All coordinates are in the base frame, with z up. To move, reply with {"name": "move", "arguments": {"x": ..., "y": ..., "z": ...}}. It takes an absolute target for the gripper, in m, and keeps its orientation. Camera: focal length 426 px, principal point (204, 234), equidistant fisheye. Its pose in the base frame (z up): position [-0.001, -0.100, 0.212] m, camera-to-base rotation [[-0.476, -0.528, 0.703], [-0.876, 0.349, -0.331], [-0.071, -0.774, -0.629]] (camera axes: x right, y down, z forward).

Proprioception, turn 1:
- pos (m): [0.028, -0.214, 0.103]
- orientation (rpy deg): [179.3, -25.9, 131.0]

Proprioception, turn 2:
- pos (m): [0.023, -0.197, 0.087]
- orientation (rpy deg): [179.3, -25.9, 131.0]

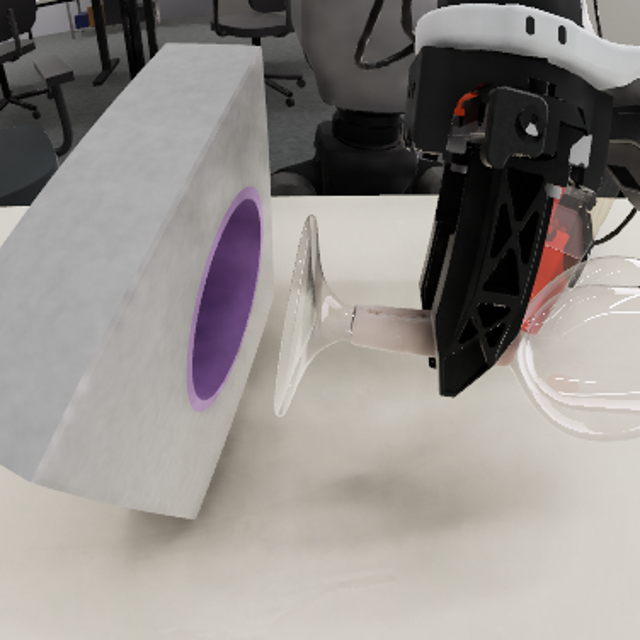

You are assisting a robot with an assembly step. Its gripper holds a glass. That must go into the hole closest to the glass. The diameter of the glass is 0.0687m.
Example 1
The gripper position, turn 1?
[0.028, -0.214, 0.103]

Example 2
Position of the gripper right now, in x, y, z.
[0.023, -0.197, 0.087]
